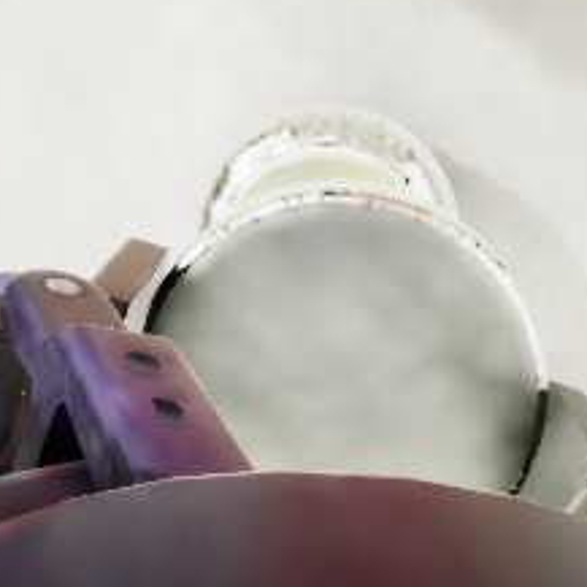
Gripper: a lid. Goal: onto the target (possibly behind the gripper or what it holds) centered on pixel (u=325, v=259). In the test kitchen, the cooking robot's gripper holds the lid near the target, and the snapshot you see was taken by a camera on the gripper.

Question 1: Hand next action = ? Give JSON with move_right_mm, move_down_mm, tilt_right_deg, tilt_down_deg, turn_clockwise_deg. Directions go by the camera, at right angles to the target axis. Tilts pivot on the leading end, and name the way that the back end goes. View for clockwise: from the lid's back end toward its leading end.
{"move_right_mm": -3.6, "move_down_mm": 12.5, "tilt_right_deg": 0, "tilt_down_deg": 1, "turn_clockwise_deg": 0}
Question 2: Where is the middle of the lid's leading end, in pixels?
(339, 375)
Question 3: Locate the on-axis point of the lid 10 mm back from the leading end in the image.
(338, 395)
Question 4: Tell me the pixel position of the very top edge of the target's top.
(325, 150)
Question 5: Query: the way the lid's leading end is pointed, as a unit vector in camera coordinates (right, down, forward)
[0.00, -0.25, 0.97]
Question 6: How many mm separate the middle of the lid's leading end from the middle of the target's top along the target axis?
Hard to tell from nearly end-on: probably 118 to 150 mm. A side view would help.
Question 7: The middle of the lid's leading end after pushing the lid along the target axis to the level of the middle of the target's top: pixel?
(338, 216)
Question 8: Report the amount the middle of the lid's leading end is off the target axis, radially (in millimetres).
13.0 mm
